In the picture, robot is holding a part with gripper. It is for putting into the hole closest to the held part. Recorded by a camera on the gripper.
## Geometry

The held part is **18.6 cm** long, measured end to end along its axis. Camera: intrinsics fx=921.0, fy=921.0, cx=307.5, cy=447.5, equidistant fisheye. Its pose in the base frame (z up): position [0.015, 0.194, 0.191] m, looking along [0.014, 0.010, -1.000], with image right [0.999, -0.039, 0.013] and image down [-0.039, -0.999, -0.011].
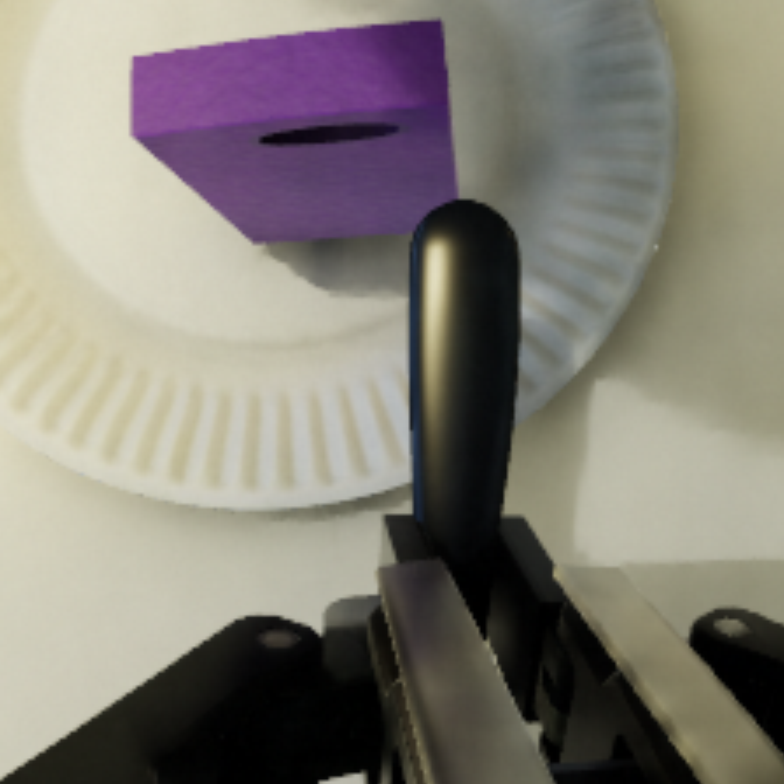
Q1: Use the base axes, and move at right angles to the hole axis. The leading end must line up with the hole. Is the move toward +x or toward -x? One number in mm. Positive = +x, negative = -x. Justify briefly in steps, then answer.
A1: Move to the right ≈ -23.4 mm, along [0.99, 0.00, 0.13]
Move away from the viewer ≈ -9.2 mm, along [0.13, 0.00, -0.99]
x: -23.4 × 0.99 + -9.2 × 0.13 = -24.4 mm
So: -24.4

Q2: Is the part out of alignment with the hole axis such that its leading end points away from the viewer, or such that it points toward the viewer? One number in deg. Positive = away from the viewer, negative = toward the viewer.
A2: -1

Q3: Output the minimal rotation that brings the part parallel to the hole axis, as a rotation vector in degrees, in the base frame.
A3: [-1, 0, 4]

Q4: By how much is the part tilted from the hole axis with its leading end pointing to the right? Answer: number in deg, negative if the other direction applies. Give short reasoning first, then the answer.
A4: Leading end at (463, 200)
50 mm back along its center line: (460, 475)
If it were straight, that would be at (478, 475)
The difference has a component of 18.7 px to the left
At about 5.59 px/mm, that's 18.7 / 5.59 = 3.3 mm
Its tail end leans asin(3.3 / 50) = 4° that way, so its leading end points to the right
So: 4

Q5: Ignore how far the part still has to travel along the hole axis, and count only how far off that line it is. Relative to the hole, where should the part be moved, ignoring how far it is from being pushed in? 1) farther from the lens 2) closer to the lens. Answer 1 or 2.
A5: 2

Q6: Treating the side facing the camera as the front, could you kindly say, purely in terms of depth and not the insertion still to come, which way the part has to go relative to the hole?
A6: Toward the front

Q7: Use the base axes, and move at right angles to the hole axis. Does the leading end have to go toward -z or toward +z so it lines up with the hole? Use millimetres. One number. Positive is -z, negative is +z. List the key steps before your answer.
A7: Move to the right ≈ -23.4 mm, along [0.99, 0.00, 0.13]
Move away from the viewer ≈ -9.2 mm, along [0.13, 0.00, -0.99]
z: -23.4 × 0.13 + -9.2 × -0.99 = 6.1 mm
So: -6.1

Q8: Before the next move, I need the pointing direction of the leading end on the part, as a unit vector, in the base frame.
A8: [0.06, 1.00, 0.02]

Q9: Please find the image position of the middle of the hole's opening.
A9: (328, 134)

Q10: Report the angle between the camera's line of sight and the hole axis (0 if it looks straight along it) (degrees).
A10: 70

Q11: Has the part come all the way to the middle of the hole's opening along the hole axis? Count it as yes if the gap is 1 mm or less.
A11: no

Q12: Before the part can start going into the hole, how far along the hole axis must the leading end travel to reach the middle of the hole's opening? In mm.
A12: 10.9 mm

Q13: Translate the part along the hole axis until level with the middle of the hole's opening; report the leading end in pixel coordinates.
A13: (459, 144)

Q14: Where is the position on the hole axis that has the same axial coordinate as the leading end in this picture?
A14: (331, 193)
